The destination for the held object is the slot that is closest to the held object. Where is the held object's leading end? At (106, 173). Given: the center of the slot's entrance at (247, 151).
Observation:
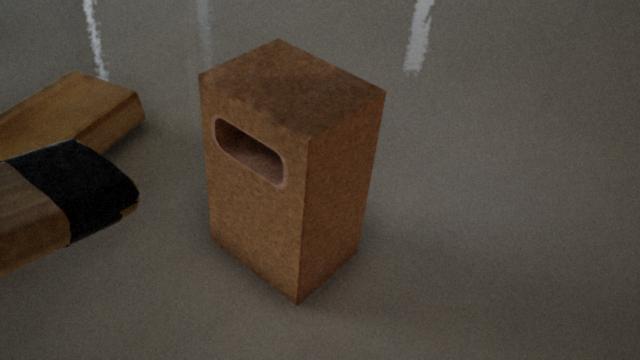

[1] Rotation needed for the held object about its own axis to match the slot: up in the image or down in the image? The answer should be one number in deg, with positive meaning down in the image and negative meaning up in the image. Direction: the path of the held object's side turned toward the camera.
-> -3

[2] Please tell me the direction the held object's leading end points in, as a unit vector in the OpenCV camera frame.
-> [0.57, -0.35, 0.75]

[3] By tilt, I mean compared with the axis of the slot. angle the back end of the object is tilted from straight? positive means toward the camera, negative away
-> +10°

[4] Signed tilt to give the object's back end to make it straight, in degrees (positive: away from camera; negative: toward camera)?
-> +10°

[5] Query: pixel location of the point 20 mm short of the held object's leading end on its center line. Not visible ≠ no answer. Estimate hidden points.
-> (29, 204)

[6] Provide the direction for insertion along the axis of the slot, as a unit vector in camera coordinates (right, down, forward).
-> [0.65, -0.47, 0.60]

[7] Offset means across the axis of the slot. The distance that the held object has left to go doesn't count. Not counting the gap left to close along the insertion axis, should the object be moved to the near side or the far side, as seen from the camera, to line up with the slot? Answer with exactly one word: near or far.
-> near

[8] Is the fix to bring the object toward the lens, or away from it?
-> Toward the lens, 6 mm.

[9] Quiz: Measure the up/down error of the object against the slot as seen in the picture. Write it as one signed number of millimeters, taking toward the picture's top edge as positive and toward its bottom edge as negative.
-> +13 mm

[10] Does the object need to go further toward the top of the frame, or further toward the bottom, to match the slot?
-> Further toward the bottom

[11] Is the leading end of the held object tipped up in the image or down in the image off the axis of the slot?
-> Down

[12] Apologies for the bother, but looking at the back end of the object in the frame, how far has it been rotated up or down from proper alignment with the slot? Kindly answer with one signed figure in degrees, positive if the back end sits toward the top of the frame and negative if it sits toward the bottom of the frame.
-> +5°

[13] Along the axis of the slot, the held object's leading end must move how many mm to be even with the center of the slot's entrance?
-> 35 mm

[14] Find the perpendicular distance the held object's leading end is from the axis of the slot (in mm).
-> 14 mm
